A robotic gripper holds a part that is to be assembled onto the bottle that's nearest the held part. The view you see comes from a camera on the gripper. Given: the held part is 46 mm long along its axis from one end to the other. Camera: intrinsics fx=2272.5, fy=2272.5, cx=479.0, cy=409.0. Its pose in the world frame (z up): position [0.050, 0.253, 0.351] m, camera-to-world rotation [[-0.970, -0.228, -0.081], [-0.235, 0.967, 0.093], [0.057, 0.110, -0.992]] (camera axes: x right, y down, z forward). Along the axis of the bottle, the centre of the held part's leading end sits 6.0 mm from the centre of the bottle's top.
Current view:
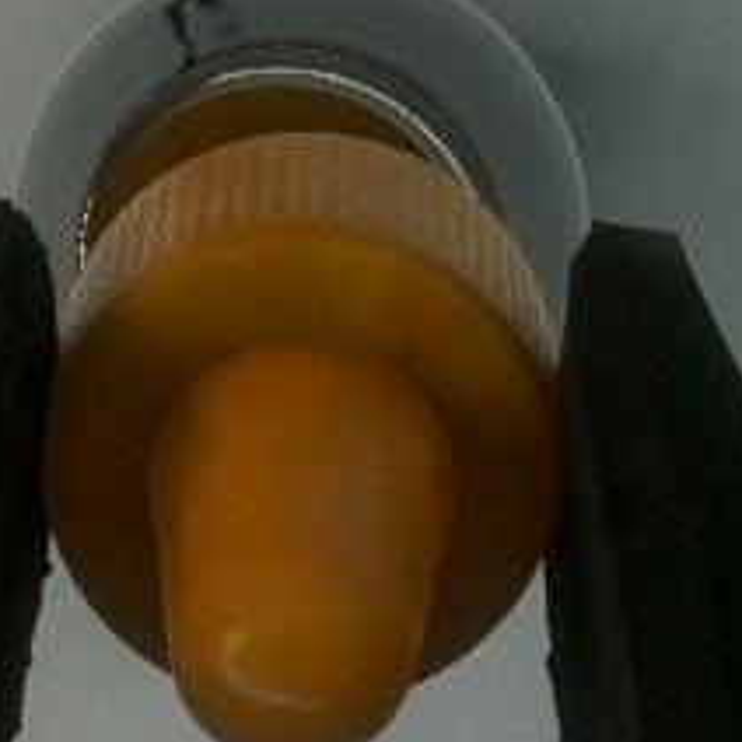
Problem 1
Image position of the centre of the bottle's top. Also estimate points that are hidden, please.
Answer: (280, 274)

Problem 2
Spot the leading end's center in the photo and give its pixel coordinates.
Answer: (309, 368)

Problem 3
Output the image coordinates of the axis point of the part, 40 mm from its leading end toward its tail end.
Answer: (294, 640)

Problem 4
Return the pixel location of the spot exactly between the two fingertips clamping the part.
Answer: (312, 329)

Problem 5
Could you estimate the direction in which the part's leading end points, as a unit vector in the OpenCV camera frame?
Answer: [-0.05, -0.34, 0.94]

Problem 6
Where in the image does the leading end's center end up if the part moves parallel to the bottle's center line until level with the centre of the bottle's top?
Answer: (310, 360)

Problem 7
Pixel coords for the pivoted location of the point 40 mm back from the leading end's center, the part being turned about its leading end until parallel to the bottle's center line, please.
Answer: (293, 446)

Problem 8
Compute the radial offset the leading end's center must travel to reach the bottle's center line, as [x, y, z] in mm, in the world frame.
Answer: [3.3, -5.1, 0.0]

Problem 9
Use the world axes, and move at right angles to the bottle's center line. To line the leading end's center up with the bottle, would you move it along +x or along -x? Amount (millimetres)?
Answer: +x, 3.3 mm

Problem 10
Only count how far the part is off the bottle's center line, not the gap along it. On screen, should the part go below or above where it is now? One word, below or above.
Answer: above

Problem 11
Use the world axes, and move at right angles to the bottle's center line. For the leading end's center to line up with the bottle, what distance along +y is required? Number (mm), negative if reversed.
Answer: -5.1

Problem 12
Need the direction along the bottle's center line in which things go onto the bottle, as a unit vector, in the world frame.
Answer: [0.00, 0.00, -1.00]

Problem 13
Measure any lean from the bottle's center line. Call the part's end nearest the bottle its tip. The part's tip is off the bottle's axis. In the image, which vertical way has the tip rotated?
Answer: Up
